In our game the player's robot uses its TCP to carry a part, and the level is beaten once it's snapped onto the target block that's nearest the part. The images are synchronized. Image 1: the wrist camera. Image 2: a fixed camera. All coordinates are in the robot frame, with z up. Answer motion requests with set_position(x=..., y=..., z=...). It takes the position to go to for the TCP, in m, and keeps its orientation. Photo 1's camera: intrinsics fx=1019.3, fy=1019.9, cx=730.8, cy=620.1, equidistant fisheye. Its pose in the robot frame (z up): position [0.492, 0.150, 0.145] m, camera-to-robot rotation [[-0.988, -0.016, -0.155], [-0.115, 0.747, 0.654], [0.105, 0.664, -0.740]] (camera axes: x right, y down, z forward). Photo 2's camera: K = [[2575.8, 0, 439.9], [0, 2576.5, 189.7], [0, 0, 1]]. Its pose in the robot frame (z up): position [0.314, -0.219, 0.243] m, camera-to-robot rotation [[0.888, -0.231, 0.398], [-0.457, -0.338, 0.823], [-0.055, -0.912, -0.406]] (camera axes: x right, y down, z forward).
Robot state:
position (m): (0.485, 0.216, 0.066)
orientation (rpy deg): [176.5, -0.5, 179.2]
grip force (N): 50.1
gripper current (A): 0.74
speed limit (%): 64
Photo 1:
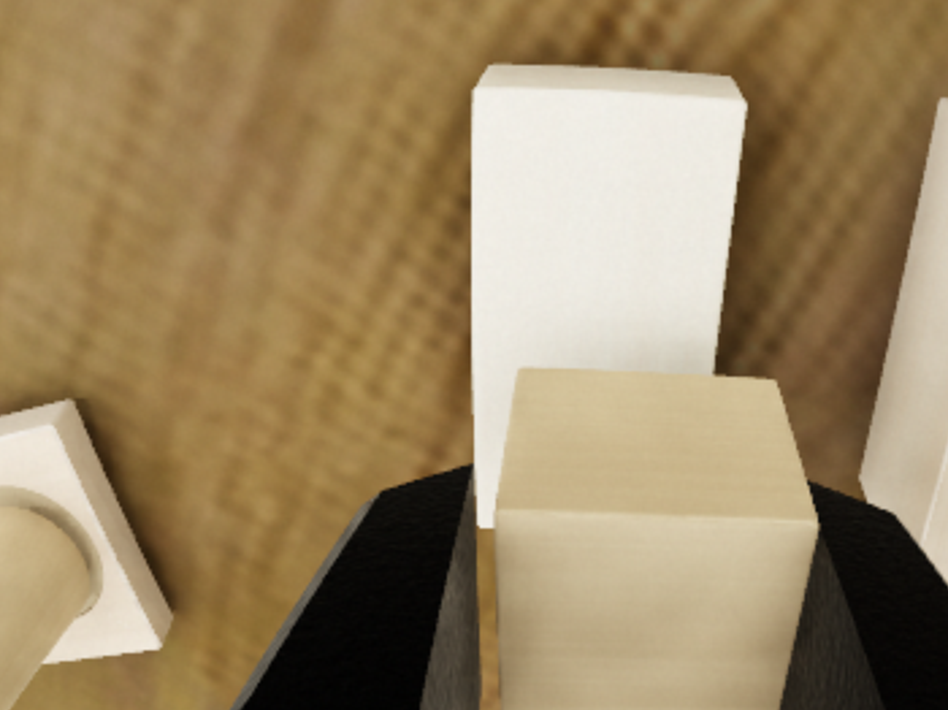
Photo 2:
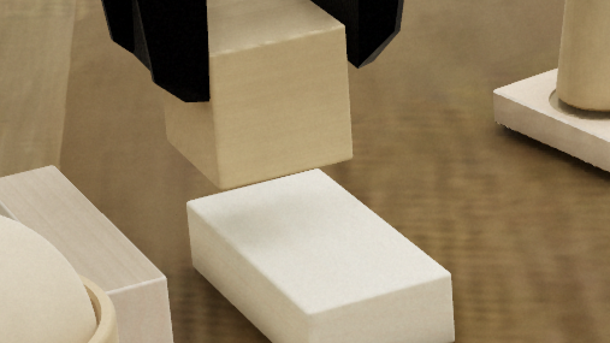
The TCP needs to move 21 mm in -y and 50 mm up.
set_position(x=0.485, y=0.195, z=0.116)
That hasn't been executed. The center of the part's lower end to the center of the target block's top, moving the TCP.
set_position(x=0.491, y=0.205, z=0.050)
